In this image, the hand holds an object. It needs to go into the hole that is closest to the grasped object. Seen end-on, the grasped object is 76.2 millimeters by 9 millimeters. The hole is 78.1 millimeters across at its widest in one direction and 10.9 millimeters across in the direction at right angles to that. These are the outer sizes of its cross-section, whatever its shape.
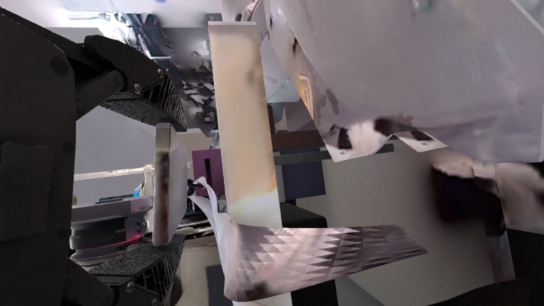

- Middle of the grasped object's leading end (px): [183, 180]
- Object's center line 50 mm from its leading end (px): [180, 181]
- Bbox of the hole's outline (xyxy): [204, 158, 213, 196]
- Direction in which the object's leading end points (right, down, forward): [-0.27, 0.10, 0.96]
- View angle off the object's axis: 4 deg
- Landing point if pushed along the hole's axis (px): [198, 180]
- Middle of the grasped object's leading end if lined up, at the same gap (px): [199, 175]
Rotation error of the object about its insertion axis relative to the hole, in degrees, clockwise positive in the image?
+6
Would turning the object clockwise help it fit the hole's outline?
No.
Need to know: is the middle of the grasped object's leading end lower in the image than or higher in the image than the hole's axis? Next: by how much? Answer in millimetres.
Lower, 7 mm
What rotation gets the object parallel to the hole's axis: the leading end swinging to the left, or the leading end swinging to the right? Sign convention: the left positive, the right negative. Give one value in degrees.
-4
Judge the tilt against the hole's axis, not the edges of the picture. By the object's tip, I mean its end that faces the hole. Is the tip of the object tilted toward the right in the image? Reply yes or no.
no
